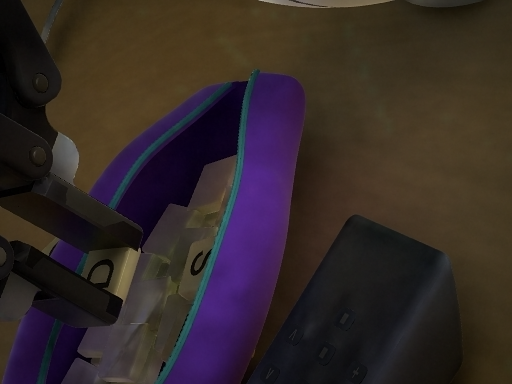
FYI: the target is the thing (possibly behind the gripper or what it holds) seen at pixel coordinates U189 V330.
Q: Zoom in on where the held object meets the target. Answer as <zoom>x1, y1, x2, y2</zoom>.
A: <zoom>40, 144, 280, 384</zoom>
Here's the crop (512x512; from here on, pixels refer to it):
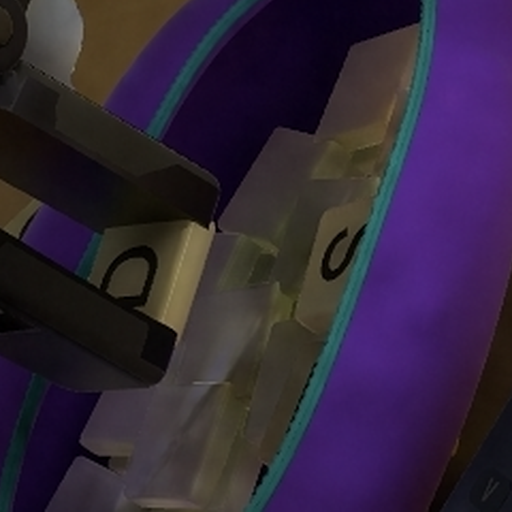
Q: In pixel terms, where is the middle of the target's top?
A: [318, 397]
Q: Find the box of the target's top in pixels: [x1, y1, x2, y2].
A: [250, 334, 387, 459]
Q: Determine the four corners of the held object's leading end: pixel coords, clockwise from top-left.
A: [131, 232], [220, 221], [178, 353], [89, 359]
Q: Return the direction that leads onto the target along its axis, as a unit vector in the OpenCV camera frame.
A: [0.66, 0.52, 0.54]
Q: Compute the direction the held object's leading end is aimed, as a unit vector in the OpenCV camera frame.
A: [0.66, 0.46, 0.60]
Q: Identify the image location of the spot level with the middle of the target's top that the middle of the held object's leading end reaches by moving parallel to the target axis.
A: [311, 397]
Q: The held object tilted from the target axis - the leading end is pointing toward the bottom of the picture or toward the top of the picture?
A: up
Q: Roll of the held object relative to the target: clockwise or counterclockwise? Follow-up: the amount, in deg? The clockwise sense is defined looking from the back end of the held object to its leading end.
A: 2 degrees counterclockwise
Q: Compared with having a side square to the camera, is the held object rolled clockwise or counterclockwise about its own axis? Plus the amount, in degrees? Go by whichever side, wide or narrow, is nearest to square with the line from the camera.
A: 22 degrees counterclockwise
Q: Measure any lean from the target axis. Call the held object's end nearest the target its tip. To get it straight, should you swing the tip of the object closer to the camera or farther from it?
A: closer
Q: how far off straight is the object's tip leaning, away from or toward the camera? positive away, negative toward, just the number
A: +4°
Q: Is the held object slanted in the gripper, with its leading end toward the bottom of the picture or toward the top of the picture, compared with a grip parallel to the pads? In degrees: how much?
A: 0 degrees
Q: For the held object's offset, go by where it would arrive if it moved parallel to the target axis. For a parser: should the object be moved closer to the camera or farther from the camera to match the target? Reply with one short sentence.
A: It should be moved closer to the camera.
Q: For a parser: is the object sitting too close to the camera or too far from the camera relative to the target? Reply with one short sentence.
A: It is too far from the camera.
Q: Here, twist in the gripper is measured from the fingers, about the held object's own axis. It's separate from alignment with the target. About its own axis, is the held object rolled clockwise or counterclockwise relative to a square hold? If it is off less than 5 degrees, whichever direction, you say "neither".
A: neither
